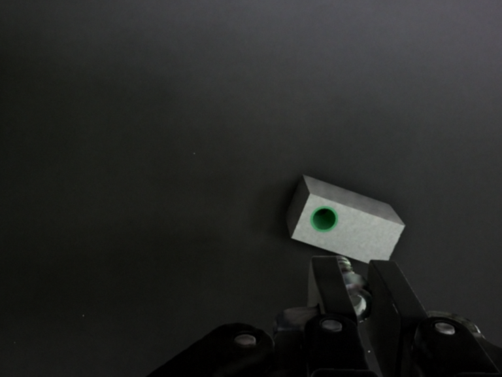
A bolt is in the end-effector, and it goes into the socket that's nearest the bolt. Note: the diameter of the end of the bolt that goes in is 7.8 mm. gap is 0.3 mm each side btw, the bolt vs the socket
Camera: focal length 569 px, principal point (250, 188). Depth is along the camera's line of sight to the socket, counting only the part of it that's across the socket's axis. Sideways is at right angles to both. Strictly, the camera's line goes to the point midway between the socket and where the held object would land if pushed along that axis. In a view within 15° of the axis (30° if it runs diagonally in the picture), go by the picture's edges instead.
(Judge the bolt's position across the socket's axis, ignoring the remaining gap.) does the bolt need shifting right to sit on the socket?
yes
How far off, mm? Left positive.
2 mm
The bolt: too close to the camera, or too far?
Too far
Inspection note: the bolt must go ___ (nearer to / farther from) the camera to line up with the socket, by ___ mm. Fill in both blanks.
Nearer to, 4 mm
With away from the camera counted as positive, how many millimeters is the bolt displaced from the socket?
4 mm
